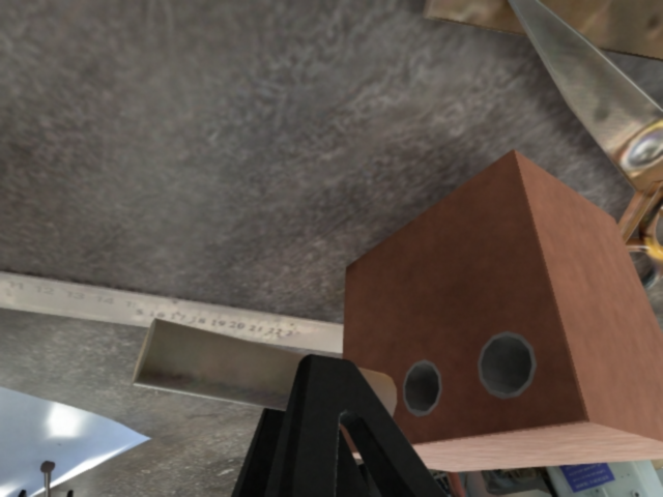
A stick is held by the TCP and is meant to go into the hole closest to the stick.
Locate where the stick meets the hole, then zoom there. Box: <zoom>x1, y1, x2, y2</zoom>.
<zoom>200, 197, 500, 497</zoom>
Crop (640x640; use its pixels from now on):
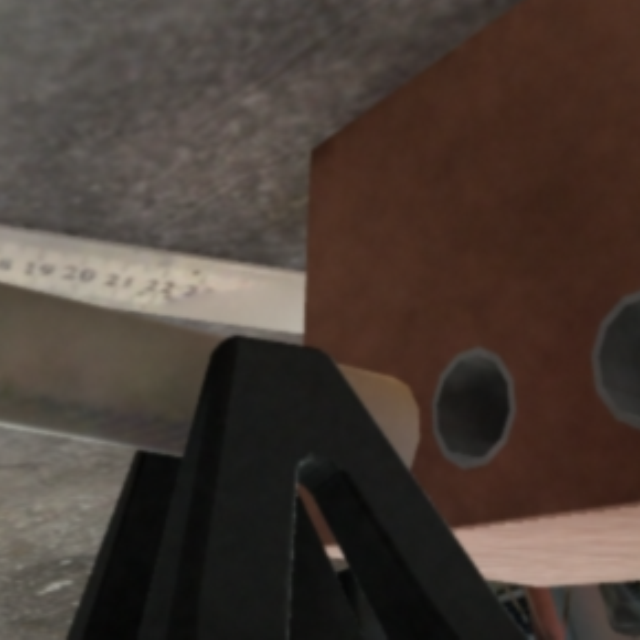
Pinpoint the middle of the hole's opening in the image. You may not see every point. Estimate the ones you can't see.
(471, 407)
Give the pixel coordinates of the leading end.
(385, 432)
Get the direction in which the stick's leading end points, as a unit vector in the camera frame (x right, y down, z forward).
[0.85, 0.32, 0.43]
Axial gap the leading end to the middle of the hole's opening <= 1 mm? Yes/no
no
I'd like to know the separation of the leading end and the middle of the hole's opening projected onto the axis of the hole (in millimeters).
18
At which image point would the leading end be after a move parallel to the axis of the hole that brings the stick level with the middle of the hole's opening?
(487, 456)
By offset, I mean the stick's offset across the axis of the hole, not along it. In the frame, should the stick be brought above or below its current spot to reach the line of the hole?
Above
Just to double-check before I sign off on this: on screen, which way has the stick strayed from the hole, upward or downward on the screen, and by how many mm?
Downward, 6 mm
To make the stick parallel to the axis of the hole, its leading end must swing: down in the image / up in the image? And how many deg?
1 degree down
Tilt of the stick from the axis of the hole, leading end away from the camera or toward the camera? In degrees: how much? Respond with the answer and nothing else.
1 degree toward
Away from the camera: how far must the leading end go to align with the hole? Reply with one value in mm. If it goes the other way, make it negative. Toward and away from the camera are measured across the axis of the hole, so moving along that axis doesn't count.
5
